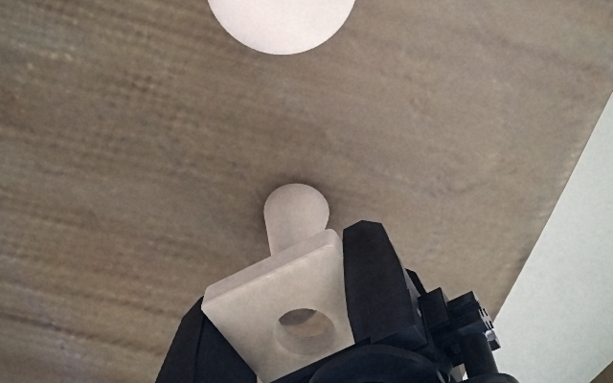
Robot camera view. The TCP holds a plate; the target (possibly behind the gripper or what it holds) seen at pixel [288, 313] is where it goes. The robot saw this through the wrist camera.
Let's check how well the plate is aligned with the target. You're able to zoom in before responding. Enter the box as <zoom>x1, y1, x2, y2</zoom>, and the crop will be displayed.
<zoom>130, 103, 410, 383</zoom>
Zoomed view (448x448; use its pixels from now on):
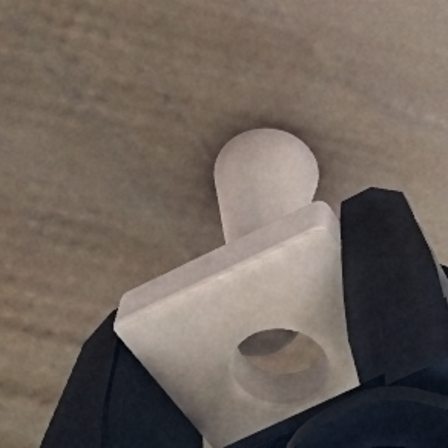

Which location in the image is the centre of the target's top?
(253, 336)

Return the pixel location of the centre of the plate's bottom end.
(284, 333)

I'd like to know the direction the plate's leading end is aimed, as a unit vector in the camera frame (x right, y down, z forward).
[0.04, -0.47, 0.88]

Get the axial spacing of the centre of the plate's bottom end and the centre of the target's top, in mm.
1 mm

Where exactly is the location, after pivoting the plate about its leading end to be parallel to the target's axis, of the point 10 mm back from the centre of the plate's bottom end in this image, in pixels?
(282, 369)

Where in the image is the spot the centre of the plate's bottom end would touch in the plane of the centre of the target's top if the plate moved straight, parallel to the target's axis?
(284, 330)

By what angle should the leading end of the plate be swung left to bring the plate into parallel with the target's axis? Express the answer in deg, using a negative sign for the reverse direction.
1

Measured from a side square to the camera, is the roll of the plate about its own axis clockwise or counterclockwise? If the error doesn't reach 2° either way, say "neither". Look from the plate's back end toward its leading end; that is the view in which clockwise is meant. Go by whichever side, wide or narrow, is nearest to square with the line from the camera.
Counterclockwise

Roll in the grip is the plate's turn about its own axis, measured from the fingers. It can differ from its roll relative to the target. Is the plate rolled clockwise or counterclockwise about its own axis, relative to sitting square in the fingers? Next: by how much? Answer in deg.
Clockwise, 1°

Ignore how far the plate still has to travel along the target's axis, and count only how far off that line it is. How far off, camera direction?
2 mm too close to the camera.
